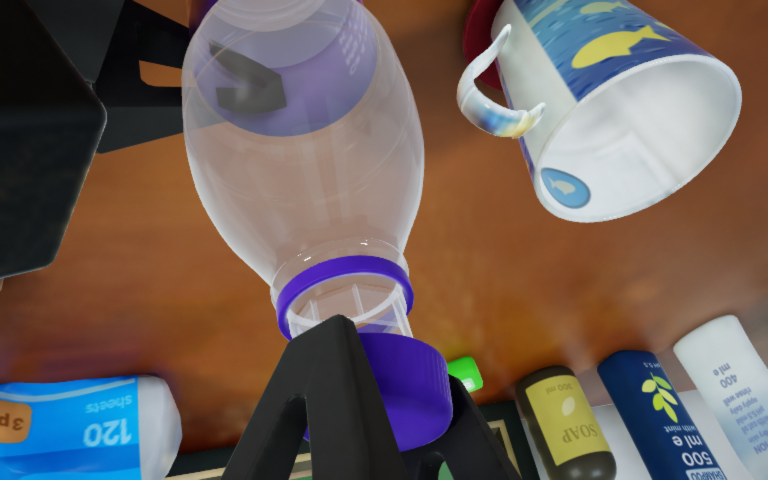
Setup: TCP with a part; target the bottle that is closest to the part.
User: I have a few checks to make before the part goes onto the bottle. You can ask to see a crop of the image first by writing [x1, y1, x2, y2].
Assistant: [220, 190, 510, 480]
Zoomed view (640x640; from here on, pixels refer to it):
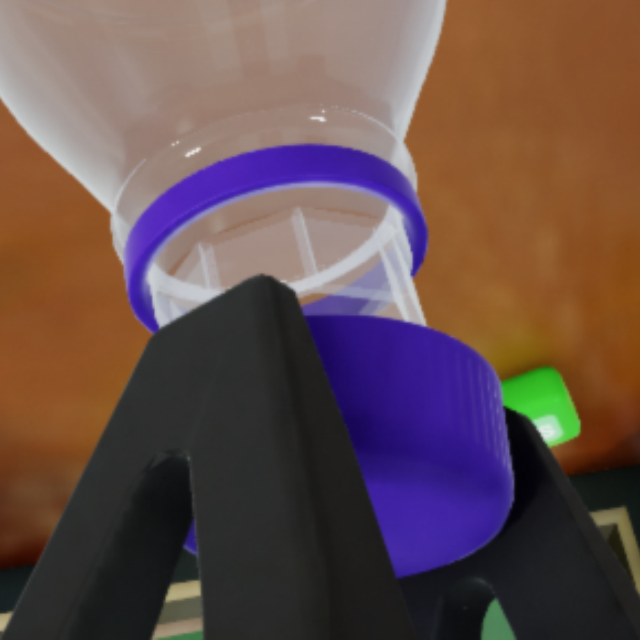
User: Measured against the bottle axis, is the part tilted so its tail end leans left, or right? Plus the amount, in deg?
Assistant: 12 deg left
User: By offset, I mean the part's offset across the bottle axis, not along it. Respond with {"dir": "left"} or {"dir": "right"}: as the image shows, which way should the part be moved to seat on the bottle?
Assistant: {"dir": "left"}
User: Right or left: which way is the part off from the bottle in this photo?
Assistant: It's off to the right.
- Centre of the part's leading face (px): [334, 400]
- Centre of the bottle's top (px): [302, 360]
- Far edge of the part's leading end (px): [350, 472]
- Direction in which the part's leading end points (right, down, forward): [-0.02, -0.77, 0.64]
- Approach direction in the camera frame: [-0.23, -0.74, 0.63]
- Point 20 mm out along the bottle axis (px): [351, 571]
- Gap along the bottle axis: 4.8 mm
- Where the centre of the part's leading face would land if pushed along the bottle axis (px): [323, 354]
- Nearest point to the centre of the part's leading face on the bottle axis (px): [313, 407]
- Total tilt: 12 deg
